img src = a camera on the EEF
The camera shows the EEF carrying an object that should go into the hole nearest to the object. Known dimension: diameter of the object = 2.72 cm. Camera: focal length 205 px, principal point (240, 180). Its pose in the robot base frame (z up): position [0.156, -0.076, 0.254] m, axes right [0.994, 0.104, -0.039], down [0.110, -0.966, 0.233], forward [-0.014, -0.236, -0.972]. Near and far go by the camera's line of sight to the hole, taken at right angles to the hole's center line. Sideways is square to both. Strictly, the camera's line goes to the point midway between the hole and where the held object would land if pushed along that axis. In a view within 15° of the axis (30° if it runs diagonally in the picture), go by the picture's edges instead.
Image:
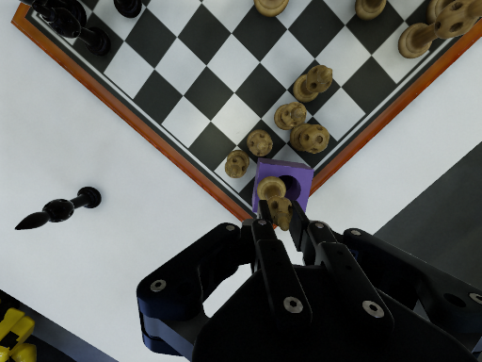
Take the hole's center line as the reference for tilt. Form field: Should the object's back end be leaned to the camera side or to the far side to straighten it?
The back end should be leaned 7° to the camera side.

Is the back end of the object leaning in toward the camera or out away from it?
away

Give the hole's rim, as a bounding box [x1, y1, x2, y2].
[270, 175, 300, 204]

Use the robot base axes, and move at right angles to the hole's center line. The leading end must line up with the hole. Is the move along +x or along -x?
+x

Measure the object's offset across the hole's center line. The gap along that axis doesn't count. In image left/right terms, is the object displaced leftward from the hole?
Yes

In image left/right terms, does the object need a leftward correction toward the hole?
No

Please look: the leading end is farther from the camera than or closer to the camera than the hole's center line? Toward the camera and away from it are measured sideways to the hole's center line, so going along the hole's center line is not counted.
closer

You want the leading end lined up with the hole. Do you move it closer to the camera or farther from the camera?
farther

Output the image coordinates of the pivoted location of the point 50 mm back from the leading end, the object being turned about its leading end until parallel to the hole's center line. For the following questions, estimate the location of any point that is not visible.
(277, 207)

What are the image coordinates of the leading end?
(270, 189)

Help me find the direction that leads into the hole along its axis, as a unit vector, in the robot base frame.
[0.00, 0.00, -1.00]

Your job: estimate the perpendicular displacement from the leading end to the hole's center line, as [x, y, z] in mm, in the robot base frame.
[15.0, -0.9, 0.0]

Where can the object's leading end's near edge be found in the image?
(264, 177)

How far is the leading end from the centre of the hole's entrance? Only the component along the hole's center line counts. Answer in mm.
Hard to tell from this far: probably 0 to 17 mm. A closer look would help.

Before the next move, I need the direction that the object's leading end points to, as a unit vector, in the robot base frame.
[-0.05, 0.10, -0.99]

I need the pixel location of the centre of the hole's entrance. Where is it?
(285, 190)

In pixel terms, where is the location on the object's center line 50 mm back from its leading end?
(280, 214)

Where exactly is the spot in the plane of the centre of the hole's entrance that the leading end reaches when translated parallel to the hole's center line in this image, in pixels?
(270, 187)

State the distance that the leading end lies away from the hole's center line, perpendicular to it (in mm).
15 mm

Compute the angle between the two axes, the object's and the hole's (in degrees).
7 degrees
